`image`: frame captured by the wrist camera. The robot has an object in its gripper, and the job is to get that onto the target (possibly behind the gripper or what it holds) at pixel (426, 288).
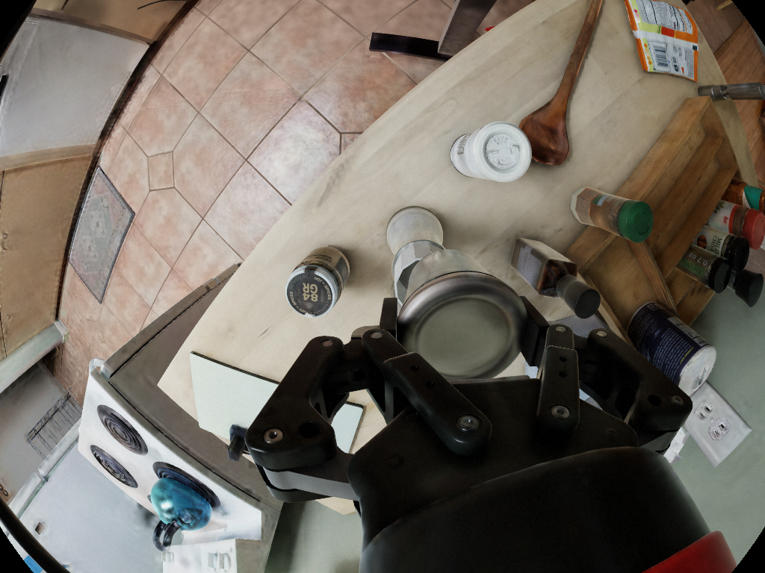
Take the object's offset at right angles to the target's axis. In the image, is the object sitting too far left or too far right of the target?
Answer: Right
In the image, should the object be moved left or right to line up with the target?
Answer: Left
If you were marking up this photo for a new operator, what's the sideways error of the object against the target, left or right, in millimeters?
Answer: Right, 12.9 mm
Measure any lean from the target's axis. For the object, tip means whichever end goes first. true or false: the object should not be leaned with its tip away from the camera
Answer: false
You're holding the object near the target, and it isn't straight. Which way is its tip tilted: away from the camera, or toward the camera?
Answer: toward
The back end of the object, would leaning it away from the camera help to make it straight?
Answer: No
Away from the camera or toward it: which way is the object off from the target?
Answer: toward
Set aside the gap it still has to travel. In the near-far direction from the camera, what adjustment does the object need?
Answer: Move it farther from the camera.
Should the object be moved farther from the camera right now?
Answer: Yes
